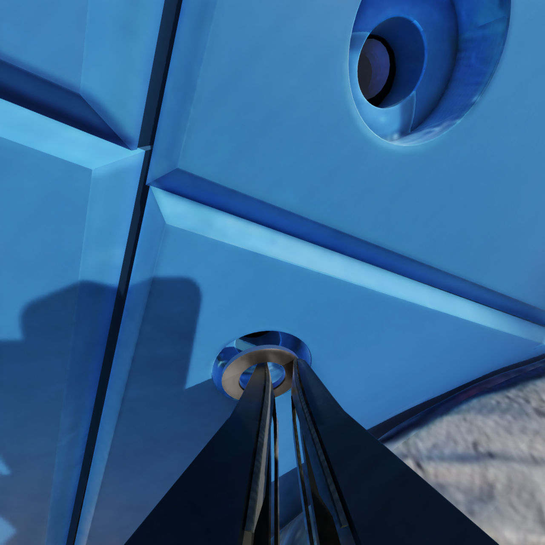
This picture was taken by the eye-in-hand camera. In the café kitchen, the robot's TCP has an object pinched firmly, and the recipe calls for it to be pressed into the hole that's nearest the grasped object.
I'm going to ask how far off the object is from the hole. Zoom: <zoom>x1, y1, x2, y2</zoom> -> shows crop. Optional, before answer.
<zoom>160, 270, 350, 460</zoom>
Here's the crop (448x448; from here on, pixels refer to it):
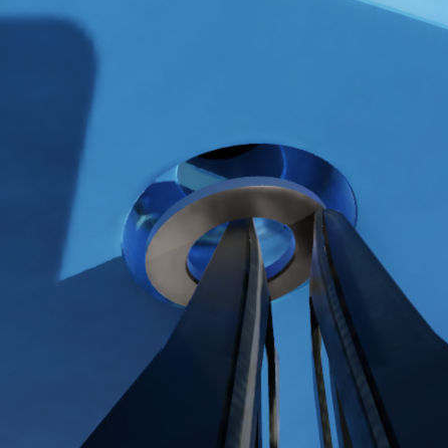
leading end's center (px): (239, 241)
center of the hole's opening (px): (243, 235)
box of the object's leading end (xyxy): [144, 175, 329, 299]
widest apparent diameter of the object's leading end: 188 px
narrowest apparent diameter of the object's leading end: 119 px
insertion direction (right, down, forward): [-0.17, -0.47, 0.86]
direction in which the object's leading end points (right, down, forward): [-0.19, -0.52, 0.83]
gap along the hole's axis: 0.0042 m
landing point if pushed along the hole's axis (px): (236, 221)
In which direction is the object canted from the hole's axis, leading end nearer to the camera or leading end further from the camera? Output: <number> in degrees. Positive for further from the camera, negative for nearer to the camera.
-3
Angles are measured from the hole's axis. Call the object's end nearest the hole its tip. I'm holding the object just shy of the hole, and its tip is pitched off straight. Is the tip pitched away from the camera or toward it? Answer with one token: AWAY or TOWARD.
TOWARD
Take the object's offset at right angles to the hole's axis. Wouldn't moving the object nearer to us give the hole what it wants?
No
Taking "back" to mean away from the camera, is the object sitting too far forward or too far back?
too far forward
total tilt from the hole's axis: 3°
